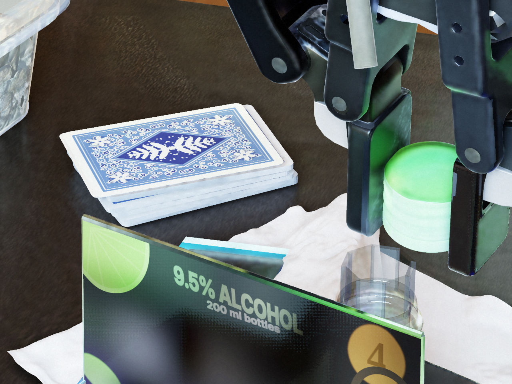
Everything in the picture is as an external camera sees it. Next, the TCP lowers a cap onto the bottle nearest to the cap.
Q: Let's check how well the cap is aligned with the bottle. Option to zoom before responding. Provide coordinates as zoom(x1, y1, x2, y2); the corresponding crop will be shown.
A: zoom(242, 50, 512, 320)
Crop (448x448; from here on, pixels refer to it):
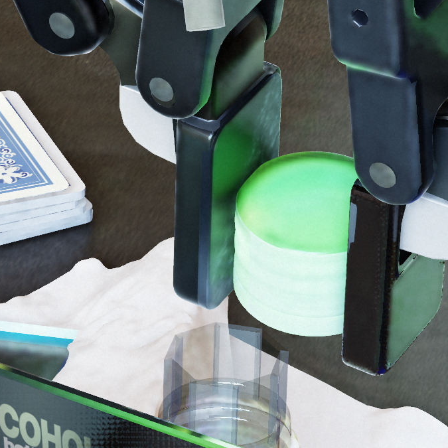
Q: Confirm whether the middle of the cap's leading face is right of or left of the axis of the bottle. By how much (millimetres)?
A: right, 13.6 mm
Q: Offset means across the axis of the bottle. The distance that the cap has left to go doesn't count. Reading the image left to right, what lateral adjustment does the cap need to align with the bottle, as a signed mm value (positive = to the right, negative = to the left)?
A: -13.6 mm
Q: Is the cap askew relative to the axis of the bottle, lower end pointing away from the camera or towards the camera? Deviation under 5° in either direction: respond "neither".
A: away
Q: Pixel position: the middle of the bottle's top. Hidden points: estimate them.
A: (226, 355)
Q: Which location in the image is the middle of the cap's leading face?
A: (313, 283)
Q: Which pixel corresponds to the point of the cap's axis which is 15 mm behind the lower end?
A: (315, 213)
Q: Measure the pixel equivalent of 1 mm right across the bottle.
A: 6.1
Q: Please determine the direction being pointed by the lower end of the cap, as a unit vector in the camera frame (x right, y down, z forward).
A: [0.03, 0.76, 0.65]
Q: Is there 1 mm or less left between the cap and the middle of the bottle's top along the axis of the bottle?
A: no
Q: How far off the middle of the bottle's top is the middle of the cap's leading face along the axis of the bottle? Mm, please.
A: 14.1 mm
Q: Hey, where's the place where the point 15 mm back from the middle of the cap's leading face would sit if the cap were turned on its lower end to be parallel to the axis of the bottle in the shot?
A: (316, 203)
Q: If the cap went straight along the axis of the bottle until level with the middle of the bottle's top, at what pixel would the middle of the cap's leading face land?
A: (309, 356)
